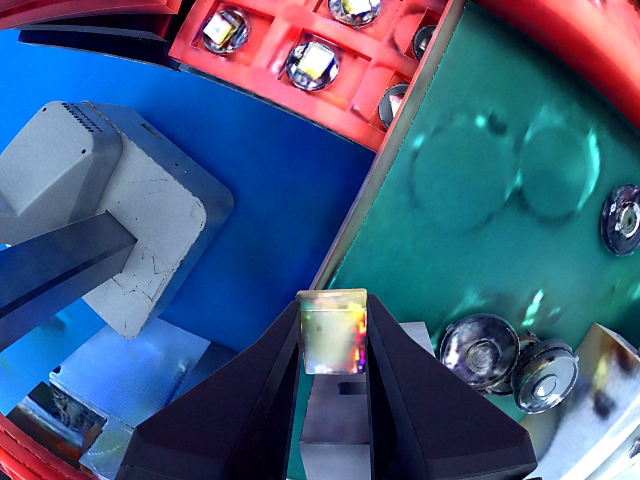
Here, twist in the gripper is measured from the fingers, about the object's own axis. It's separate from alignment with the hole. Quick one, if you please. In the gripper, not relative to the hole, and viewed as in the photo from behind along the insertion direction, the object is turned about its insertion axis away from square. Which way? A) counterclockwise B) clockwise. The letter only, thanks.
B
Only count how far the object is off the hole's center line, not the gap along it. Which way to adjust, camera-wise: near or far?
Far.
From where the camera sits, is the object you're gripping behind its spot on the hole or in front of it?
In front
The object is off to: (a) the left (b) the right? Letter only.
a
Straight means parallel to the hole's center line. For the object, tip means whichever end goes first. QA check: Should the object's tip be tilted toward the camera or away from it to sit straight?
The tip should be tilted 3° away from the camera.
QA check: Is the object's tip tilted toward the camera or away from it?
The tip is tilted 3° toward the camera.
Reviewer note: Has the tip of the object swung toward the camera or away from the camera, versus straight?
The tip has swung 3° toward the camera.
